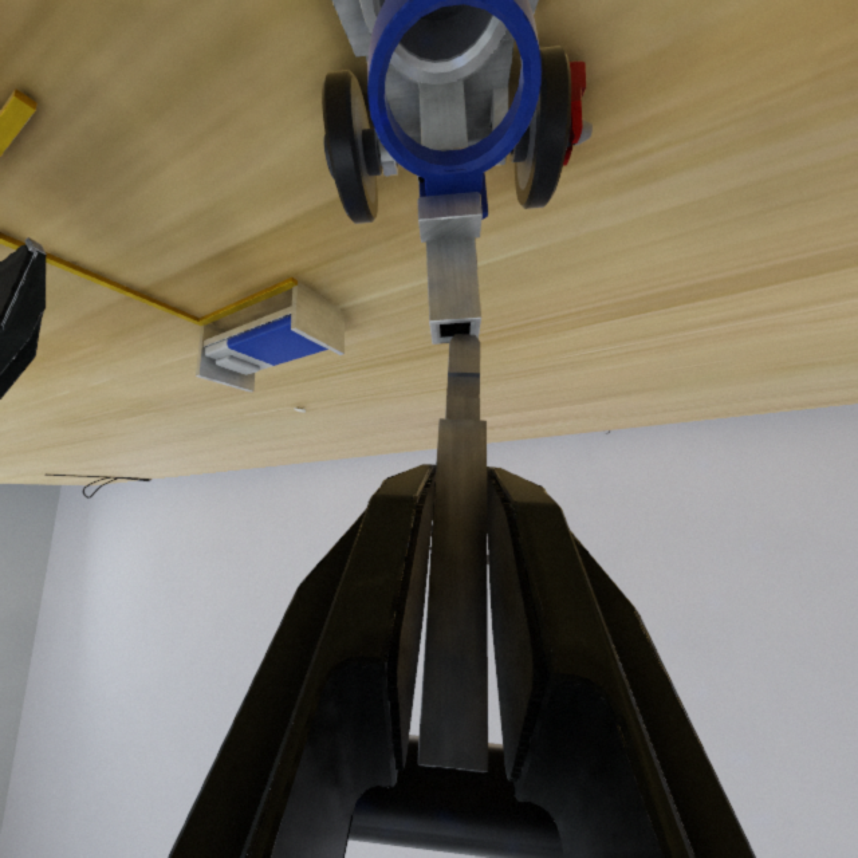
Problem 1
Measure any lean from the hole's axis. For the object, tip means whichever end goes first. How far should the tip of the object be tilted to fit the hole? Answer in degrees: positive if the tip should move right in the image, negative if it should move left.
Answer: -4°
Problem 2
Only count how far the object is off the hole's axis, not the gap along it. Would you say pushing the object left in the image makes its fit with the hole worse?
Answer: No
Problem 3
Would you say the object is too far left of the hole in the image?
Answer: No
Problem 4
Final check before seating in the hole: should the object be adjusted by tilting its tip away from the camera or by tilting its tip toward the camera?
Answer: It should be adjusted by tilting its tip 15° toward the camera.
